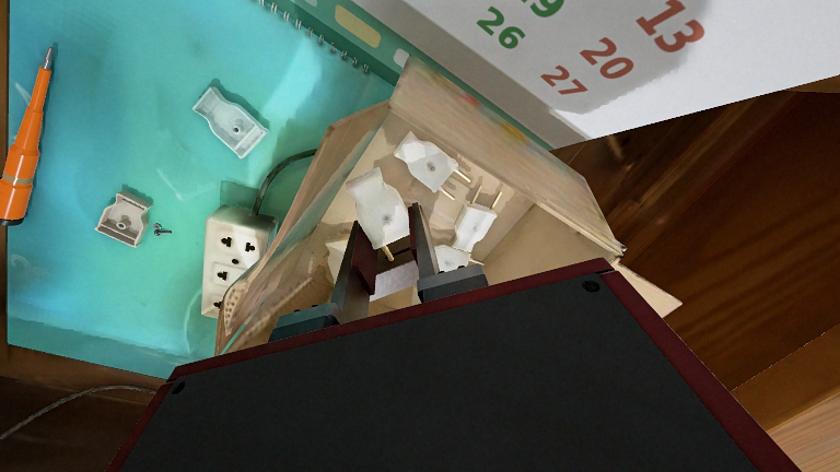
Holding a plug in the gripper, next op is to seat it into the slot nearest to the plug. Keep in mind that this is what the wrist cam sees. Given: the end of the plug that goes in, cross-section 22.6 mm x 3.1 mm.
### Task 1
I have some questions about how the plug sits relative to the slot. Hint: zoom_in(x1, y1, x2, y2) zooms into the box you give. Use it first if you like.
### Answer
zoom_in(340, 140, 500, 300)
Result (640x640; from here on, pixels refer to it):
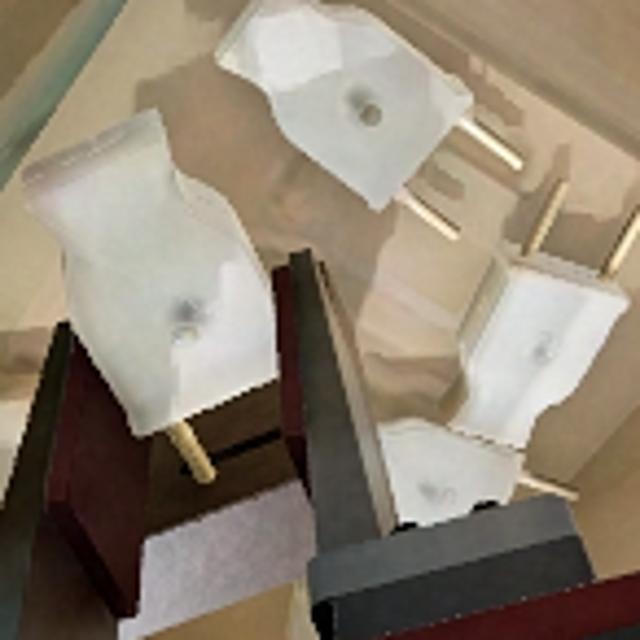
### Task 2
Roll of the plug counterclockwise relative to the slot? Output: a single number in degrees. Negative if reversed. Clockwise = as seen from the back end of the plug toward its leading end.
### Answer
4.6
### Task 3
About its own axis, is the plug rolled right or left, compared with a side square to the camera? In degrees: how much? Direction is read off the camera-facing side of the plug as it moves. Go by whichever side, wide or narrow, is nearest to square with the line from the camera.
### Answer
Left, 9.4°
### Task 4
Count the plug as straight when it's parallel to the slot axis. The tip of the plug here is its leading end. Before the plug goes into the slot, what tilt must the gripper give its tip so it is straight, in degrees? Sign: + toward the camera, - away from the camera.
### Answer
+9.4°
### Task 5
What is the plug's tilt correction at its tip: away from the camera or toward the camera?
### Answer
The tip needs 9.4° toward the camera.
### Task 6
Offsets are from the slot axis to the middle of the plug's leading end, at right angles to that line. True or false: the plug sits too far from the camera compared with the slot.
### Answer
False
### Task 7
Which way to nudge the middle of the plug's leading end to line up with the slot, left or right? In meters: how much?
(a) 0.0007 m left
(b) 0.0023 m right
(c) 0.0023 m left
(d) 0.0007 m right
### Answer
c
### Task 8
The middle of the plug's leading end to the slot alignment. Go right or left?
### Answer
Left
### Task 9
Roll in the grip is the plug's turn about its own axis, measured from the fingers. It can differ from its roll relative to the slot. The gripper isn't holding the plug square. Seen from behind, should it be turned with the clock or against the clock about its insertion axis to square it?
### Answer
It should be turned with the clock.
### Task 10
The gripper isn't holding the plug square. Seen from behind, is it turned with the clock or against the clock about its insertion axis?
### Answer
It's turned against the clock.
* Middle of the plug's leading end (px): [261, 453]
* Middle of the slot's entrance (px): [242, 447]
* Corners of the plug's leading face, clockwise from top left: [197, 475], [321, 420], [325, 431], [200, 487]
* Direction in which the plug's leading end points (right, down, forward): [0.35, 0.70, 0.62]
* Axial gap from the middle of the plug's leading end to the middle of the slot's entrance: 0.0013 m
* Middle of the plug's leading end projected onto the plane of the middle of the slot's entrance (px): [264, 459]
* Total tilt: 9.6°
